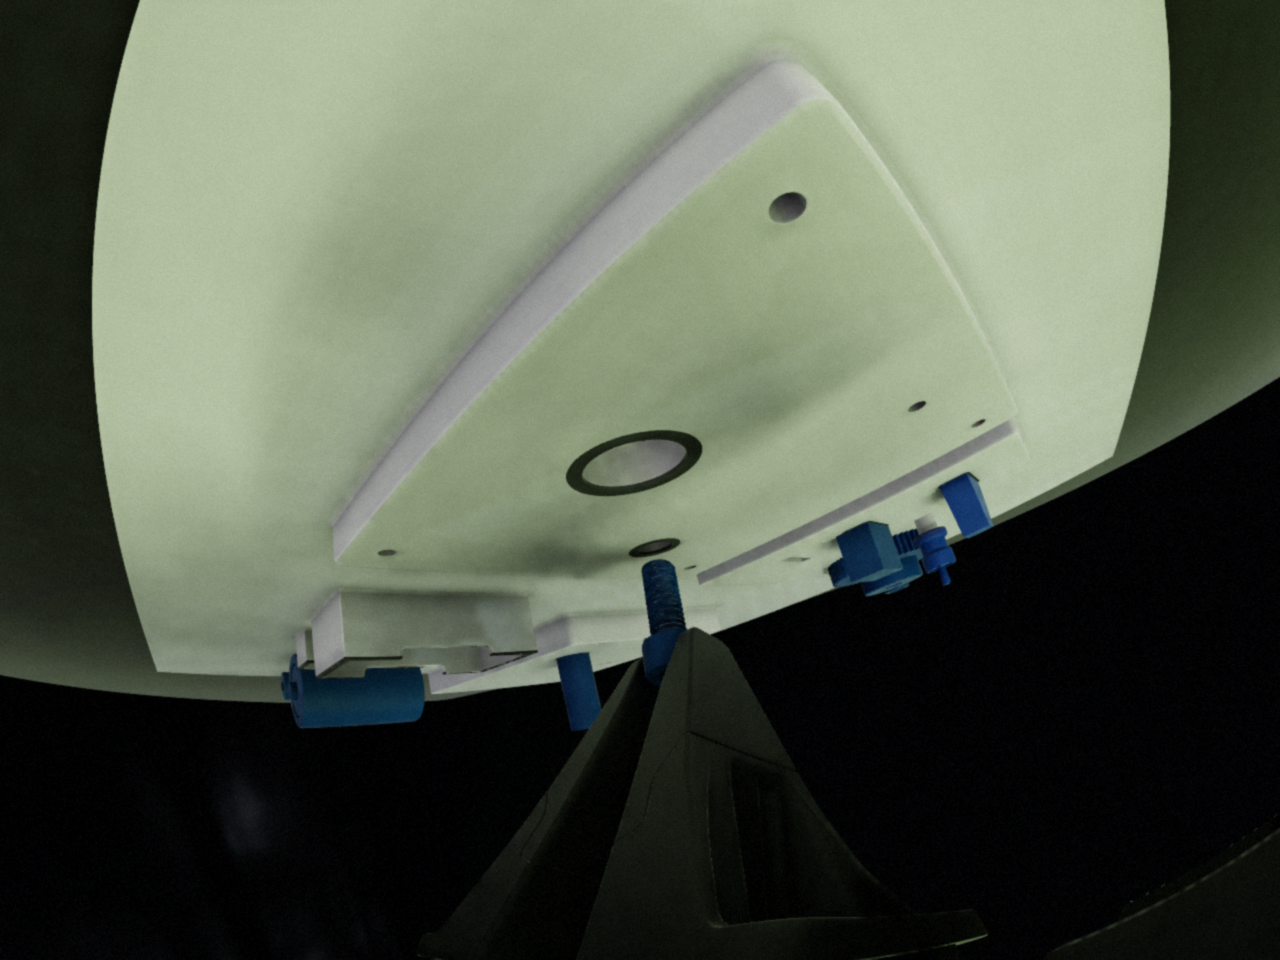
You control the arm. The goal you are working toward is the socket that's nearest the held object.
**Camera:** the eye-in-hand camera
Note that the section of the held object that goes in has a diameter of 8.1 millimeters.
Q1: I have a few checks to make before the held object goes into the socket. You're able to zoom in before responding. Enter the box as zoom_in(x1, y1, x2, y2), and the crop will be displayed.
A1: zoom_in(580, 500, 760, 680)
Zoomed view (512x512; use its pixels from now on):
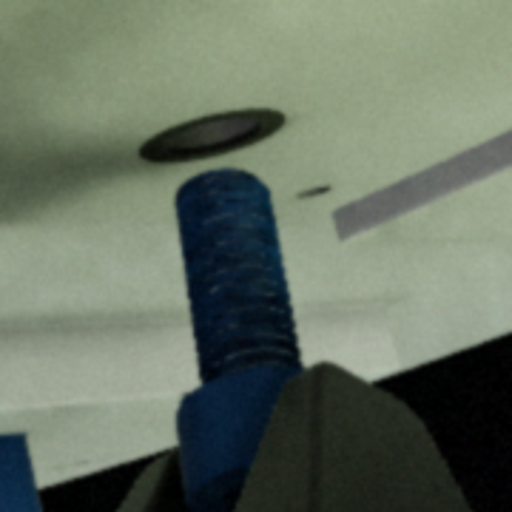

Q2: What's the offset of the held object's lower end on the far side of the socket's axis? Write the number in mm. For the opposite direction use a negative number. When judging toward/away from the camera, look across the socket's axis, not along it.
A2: 0.3

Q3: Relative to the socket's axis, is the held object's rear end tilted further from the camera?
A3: No

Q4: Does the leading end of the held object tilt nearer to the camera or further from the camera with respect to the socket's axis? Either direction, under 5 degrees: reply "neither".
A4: Further

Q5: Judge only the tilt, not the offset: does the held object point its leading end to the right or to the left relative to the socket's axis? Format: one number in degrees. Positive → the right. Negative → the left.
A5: 4
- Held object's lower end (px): x=222, y=196
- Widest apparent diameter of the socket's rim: 103 px
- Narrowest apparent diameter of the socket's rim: 28 px
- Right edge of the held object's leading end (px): x=269, y=187
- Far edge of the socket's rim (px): x=215, y=150
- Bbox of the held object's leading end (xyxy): [174, 167, 269, 224]
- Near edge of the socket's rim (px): x=209, y=122
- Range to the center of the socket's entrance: 13.6 cm
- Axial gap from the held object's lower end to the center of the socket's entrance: 5.2 mm
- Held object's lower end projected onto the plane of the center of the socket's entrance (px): x=208, y=139
